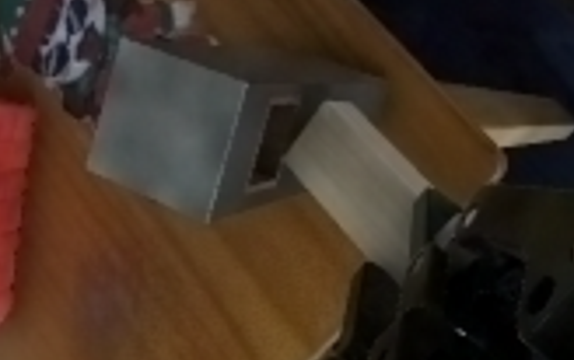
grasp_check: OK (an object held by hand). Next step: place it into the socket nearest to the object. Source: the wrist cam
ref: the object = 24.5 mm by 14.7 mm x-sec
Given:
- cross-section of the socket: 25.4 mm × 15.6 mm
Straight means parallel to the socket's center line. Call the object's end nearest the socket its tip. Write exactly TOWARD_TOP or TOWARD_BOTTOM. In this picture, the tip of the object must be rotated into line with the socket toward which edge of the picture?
TOWARD_BOTTOM
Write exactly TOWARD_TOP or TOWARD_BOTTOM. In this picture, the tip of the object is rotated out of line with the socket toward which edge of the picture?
TOWARD_TOP
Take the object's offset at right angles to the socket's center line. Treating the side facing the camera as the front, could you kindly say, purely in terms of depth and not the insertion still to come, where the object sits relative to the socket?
Behind it
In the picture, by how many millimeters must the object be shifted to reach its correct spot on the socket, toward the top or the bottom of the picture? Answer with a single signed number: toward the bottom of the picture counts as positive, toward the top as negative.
+9 mm
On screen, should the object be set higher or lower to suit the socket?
lower
